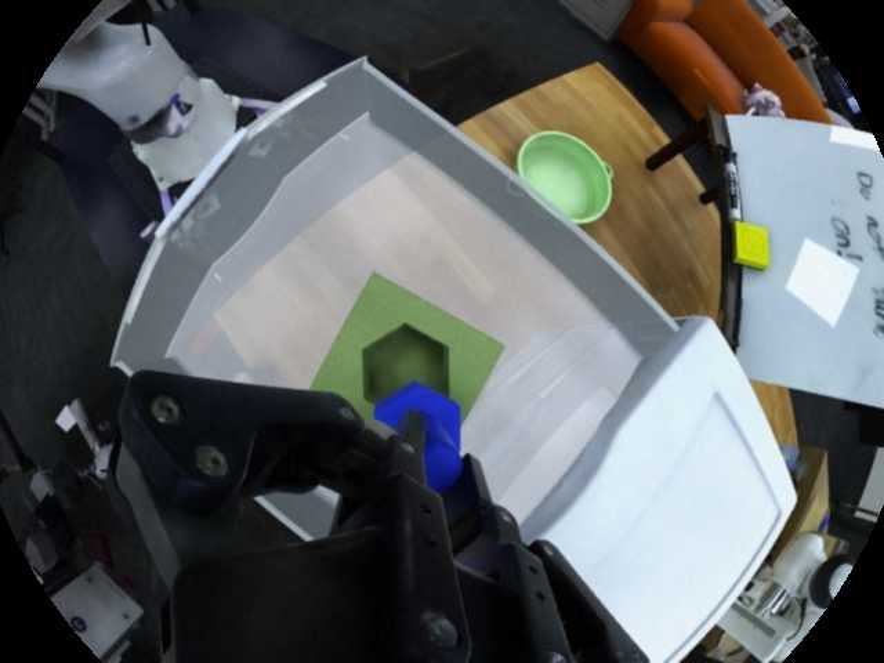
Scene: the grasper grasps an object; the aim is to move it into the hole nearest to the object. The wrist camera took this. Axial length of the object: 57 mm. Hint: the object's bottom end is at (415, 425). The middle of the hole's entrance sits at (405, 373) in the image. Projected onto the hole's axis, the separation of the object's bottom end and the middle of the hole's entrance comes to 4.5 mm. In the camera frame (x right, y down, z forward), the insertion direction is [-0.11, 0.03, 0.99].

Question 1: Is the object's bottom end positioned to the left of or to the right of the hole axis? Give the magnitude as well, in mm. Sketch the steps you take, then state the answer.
Leading end at (415, 425), hole at (405, 373)
Gap along the axis ≈ 4.5 mm
Pushed straight in, it lands at (415, 423)
Its miss has a component of 8.9 px right
Scale that way ≈ 1.84 px/mm
Offset = 8.9 / 1.84 = 4.8 mm
=> right, 4.8 mm

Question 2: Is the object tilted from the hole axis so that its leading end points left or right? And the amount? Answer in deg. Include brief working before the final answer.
Leading end at (415, 425)
50 mm back along its center line: (432, 463)
If it were straight, that would be at (419, 457)
The difference has a component of 12.6 px right
At about 2.56 px/mm, that's 12.6 / 2.56 = 4.9 mm
Its rear end leans asin(4.9 / 50) = 6° that way, so its leading end points left
=> left, 6 deg

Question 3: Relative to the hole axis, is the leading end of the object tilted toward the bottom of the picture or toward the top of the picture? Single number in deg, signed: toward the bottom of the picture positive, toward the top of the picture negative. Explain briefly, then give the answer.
Leading end at (415, 425)
50 mm back along its center line: (432, 463)
If it were straight, that would be at (419, 457)
The difference has a component of 6.7 px toward the bottom of the picture
At about 2.34 px/mm, that's 6.7 / 2.34 = 2.9 mm
Its rear end leans asin(2.9 / 50) = 3° that way, so its leading end points toward the top of the picture
=> -3

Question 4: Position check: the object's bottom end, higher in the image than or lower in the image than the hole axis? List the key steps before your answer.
Leading end at (415, 425), hole at (405, 373)
Gap along the axis ≈ 4.5 mm
Pushed straight in, it lands at (415, 423)
Its miss has a component of 50.2 px toward the bottom of the picture
Scale that way ≈ 1.8 px/mm
Offset = 50.2 / 1.8 = 27.9 mm
=> lower
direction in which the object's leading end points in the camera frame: [-0.20, -0.03, 0.98]
